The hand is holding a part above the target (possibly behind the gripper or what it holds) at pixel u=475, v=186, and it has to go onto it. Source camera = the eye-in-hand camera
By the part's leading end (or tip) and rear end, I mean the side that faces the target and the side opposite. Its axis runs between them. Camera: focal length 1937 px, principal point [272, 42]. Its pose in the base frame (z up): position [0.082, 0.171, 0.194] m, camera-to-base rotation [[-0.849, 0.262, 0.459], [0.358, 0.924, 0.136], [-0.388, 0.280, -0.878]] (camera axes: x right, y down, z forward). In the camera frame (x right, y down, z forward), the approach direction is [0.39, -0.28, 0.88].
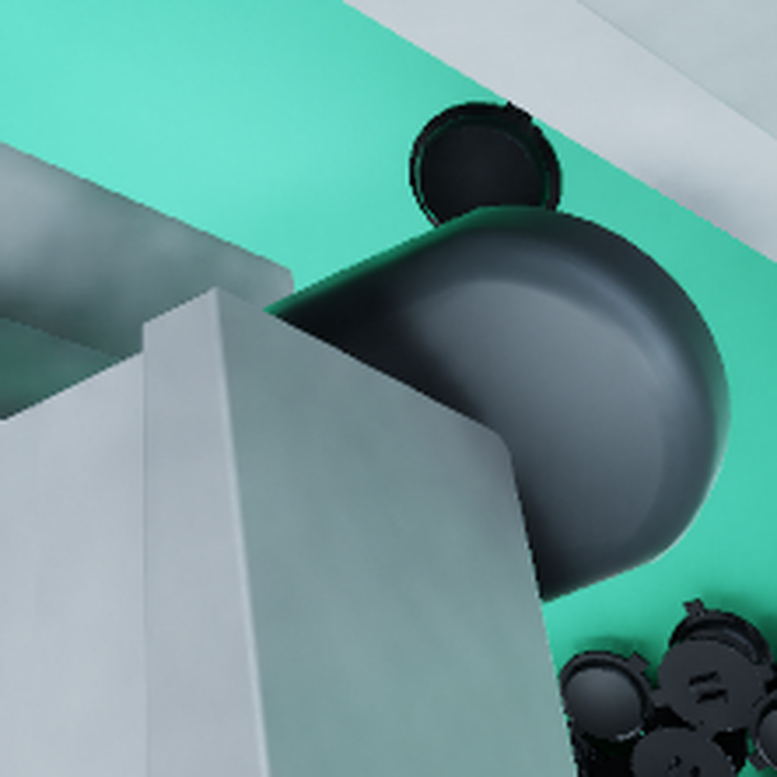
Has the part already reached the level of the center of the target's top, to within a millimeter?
No
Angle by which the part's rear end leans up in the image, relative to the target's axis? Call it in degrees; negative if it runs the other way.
0.2
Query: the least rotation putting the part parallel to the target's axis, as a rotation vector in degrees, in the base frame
[-1, -2, 0]
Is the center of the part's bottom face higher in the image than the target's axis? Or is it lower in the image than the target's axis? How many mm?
4.5 mm lower
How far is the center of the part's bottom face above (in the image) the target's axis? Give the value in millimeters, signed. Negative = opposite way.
-4.5
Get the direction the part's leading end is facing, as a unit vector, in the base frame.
[-0.03, 0.02, -1.00]
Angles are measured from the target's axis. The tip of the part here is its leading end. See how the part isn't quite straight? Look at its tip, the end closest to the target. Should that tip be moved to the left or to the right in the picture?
Left
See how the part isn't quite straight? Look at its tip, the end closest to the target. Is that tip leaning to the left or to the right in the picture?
Right
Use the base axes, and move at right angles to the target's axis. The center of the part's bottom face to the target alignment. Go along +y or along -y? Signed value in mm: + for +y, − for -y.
-5.4
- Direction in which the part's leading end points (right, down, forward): [0.42, -0.27, 0.87]
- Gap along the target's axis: 32.1 mm
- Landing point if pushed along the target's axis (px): [517, 251]
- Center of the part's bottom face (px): [363, 460]
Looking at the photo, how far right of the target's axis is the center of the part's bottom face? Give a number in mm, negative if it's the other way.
3.3
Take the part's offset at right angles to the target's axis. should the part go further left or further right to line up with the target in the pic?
further left
